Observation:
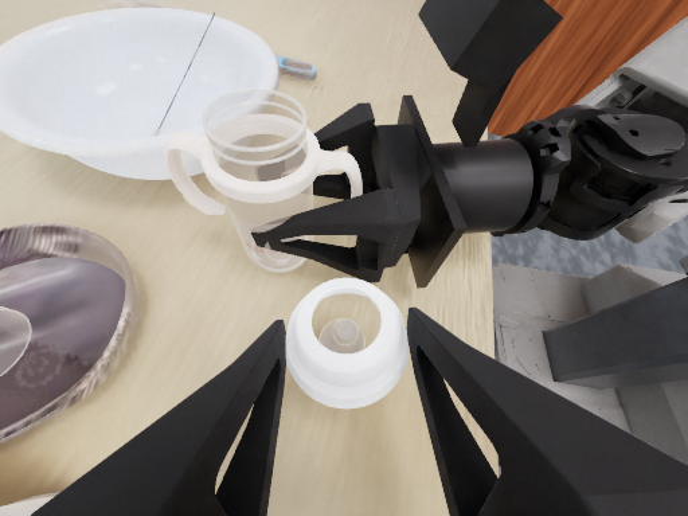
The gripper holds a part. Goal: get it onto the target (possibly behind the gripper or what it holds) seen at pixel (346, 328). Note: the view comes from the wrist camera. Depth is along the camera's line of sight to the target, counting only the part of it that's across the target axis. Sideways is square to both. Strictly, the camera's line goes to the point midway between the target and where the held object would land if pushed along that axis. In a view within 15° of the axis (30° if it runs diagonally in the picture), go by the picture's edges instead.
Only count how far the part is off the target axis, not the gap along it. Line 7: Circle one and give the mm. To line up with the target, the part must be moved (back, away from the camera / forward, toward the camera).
Back, away from the camera, 6.9 mm
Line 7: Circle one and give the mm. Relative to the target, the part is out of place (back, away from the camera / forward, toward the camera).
Forward, toward the camera, 6.9 mm
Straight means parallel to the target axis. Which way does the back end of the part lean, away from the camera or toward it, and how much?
Away from the camera, 3 degrees.
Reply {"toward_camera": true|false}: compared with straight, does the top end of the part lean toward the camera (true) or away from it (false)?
{"toward_camera": false}
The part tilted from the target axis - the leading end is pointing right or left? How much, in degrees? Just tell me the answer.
right, 8 degrees
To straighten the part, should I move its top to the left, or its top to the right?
Top to the right
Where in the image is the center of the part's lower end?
(346, 340)
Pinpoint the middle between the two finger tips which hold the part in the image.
(346, 324)
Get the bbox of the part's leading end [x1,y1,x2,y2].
[286, 288, 407, 409]
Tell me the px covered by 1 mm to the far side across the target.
2.1
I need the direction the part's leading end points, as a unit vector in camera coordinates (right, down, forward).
[0.01, 0.59, 0.81]
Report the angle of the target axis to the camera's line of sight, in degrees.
17 degrees
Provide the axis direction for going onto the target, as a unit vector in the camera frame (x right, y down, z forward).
[-0.09, 0.51, 0.86]
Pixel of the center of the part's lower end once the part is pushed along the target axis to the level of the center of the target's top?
(345, 344)
